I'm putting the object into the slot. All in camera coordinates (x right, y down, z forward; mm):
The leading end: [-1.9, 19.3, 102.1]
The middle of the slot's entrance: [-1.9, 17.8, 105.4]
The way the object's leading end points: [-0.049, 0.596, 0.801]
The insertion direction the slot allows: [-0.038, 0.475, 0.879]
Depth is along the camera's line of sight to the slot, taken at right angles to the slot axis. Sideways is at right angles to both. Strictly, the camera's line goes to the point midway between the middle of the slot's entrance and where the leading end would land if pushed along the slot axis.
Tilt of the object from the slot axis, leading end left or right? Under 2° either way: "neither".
neither
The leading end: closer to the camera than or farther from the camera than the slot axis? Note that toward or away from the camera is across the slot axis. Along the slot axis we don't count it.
Closer
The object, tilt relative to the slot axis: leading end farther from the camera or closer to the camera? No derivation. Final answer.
Closer
